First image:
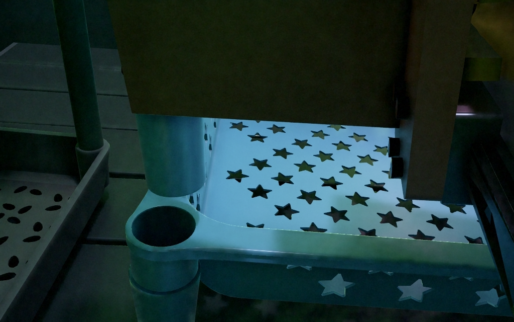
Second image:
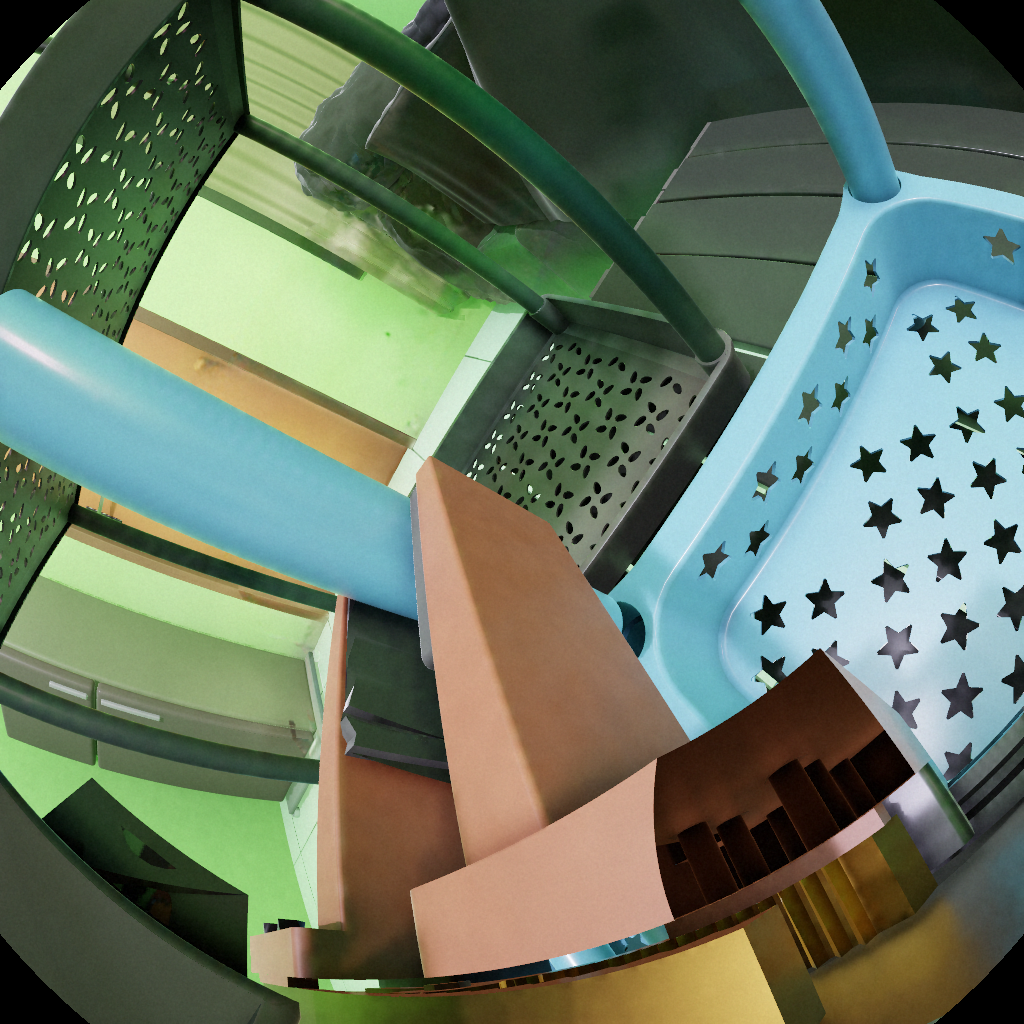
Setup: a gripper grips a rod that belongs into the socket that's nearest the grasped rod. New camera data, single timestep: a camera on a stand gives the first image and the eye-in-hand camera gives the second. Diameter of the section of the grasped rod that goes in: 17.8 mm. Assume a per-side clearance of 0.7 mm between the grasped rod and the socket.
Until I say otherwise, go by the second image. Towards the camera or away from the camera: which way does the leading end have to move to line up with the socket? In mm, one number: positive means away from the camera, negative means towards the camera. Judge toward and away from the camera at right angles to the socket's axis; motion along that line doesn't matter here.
4.5
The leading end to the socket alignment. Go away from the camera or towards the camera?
Away
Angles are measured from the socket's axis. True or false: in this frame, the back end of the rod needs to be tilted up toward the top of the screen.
False
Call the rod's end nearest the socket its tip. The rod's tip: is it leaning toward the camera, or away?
toward
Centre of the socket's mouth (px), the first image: (163,224)
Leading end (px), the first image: (176,183)
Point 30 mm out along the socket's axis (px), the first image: (161,140)
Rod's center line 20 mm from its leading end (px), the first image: (170,122)
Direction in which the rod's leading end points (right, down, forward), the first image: [0.00, 0.87, 0.50]
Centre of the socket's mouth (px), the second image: (613,637)
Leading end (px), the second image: (595,630)
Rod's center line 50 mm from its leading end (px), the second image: (408,559)
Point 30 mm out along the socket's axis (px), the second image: (534,617)
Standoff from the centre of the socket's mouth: 14.1 mm
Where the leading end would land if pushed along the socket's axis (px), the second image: (627,638)
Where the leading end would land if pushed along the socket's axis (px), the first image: (177,220)
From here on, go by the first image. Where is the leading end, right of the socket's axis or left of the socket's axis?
Right
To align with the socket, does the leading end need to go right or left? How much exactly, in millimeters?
Left, 4.1 mm
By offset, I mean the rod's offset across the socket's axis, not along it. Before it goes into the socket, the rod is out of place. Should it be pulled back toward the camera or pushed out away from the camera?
Pulled back
